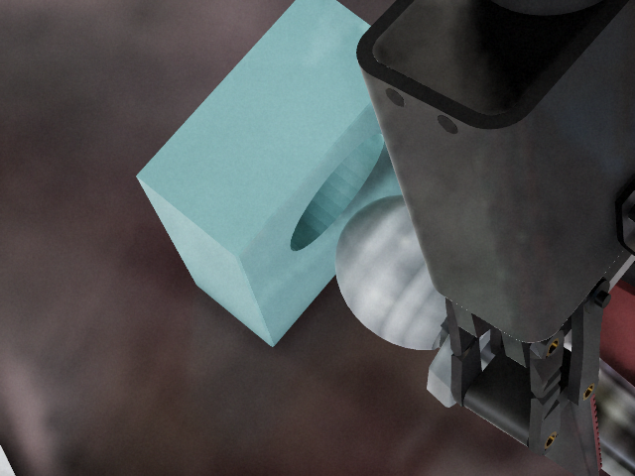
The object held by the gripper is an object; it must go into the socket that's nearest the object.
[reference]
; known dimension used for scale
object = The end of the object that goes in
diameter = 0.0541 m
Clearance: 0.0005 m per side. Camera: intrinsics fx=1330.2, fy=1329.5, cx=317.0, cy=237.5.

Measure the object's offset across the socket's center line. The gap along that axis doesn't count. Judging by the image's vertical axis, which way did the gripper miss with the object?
Down
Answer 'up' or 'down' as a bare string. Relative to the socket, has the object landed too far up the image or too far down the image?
down
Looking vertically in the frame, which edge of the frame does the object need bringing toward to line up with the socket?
The top edge
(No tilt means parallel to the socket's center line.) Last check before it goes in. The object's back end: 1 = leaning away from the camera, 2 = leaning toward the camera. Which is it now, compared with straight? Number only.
2
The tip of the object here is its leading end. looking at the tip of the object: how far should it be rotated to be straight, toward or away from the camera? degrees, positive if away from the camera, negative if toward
-2°
